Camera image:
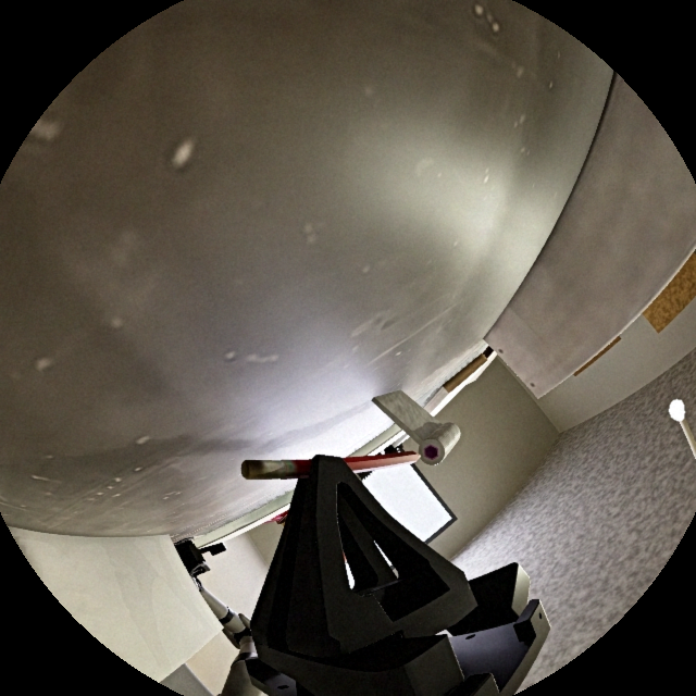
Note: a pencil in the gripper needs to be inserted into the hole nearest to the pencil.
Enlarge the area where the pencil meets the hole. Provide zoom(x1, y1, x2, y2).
zoom(370, 390, 480, 500)
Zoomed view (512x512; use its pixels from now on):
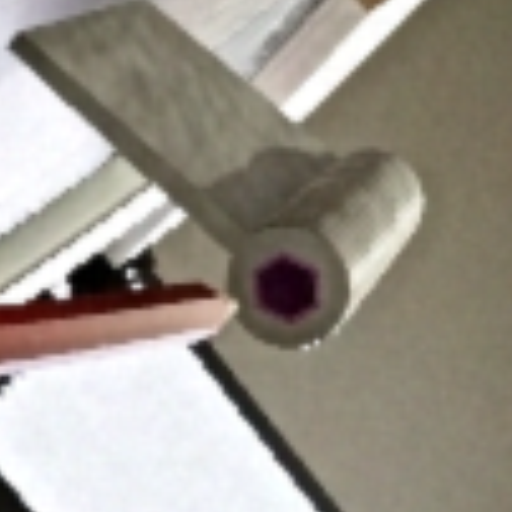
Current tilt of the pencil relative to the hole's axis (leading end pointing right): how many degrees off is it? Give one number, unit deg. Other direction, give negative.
11
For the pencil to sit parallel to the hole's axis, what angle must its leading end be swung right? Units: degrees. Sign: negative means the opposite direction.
-11
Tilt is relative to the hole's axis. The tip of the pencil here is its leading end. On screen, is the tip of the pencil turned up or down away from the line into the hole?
down
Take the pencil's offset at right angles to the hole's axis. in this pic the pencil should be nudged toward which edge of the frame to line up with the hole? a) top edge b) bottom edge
b
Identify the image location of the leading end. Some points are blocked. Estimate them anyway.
(236, 304)
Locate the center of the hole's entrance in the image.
(286, 288)
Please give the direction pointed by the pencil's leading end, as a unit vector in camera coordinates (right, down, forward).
[0.72, 0.23, 0.65]
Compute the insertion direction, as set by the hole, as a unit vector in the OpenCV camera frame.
[0.59, 0.02, 0.81]
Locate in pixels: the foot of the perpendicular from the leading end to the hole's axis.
(242, 332)
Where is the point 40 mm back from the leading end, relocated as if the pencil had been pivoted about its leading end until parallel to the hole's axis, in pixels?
(113, 413)
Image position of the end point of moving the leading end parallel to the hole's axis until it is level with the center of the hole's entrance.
(281, 262)
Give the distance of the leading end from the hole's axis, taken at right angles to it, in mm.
4 mm
